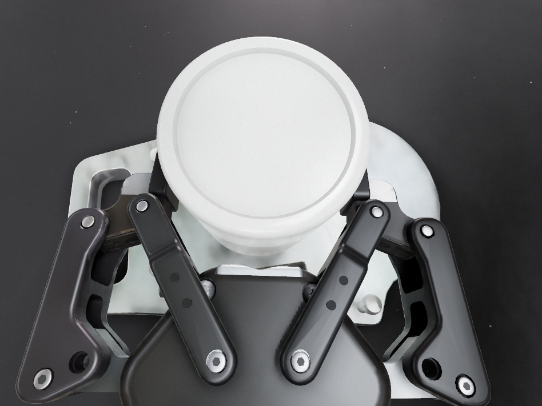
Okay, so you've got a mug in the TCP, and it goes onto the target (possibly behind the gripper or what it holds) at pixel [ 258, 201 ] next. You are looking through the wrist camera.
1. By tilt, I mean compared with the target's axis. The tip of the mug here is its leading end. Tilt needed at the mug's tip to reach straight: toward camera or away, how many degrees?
Toward, 13.0°

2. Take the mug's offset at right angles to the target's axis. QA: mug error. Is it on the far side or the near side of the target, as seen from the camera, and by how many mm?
Near side, 2.5 mm
